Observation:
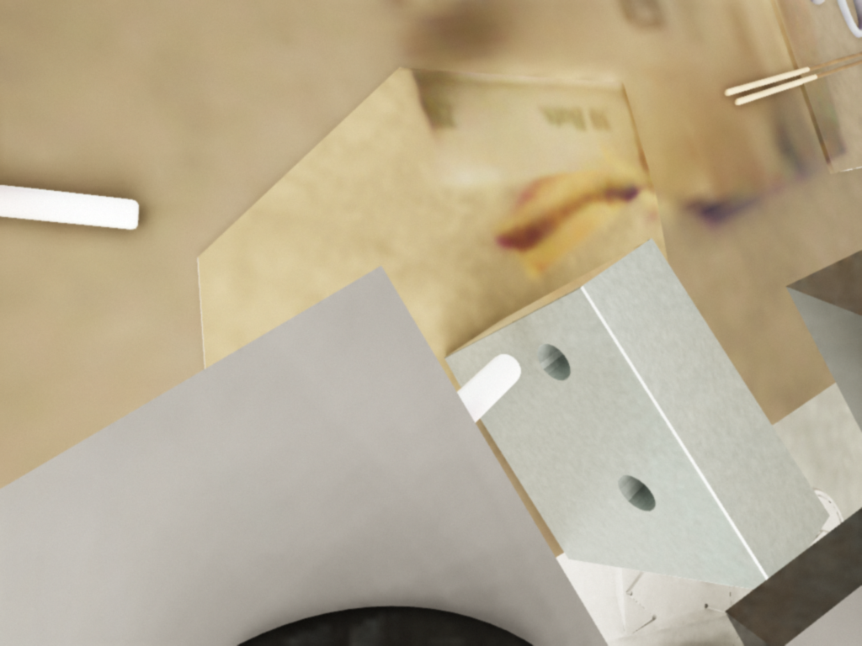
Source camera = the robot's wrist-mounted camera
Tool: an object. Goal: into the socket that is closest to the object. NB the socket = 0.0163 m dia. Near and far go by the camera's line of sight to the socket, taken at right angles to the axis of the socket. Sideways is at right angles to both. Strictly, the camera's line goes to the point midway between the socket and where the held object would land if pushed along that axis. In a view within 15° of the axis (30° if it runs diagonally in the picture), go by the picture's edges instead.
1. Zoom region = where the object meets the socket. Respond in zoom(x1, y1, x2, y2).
zoom(450, 270, 610, 430)
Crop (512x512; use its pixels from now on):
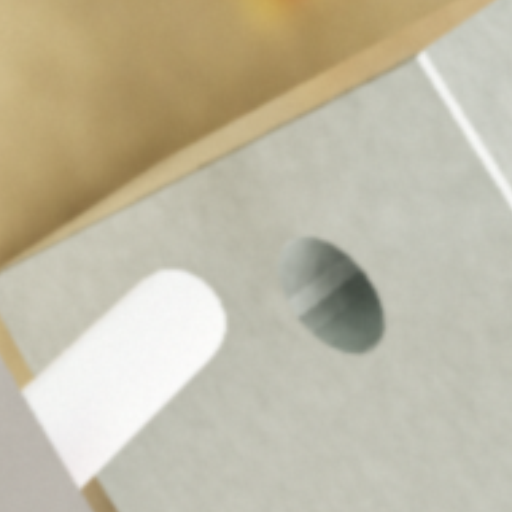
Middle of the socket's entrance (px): (330, 295)
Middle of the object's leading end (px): (187, 307)
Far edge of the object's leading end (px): (161, 329)
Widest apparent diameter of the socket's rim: 136 px
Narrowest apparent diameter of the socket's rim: 79 px
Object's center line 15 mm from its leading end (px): (121, 371)
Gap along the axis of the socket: 16.8 mm
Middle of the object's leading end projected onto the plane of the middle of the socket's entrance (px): (280, 240)
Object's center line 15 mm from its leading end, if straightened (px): (98, 372)
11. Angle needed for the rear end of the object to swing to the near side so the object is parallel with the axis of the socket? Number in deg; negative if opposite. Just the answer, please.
-14
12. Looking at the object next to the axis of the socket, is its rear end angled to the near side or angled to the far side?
Near side
